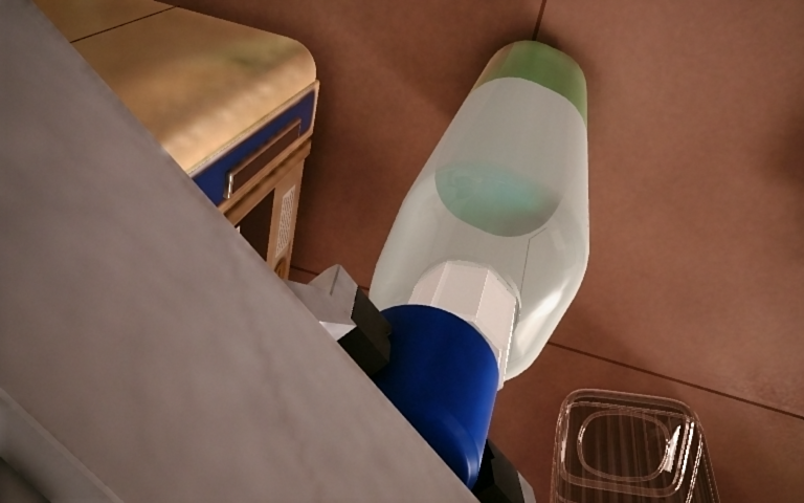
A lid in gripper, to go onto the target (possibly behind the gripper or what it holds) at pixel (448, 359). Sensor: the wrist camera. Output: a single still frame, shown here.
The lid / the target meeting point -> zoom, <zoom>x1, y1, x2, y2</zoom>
<zoom>310, 200, 600, 490</zoom>
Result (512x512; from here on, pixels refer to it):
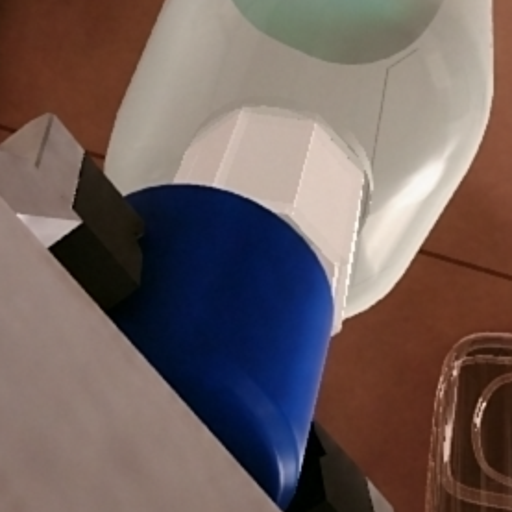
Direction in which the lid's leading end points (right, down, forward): [0.26, -0.49, 0.83]
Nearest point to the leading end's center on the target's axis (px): (239, 298)
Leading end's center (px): (203, 290)
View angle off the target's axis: 36.2 degrees
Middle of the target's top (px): (245, 281)
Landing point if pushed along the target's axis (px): (209, 273)
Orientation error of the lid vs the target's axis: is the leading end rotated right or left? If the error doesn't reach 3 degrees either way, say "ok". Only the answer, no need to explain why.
ok
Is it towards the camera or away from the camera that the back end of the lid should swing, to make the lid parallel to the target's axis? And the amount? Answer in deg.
Towards, 4.2 degrees
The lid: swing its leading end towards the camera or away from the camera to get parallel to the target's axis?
Away
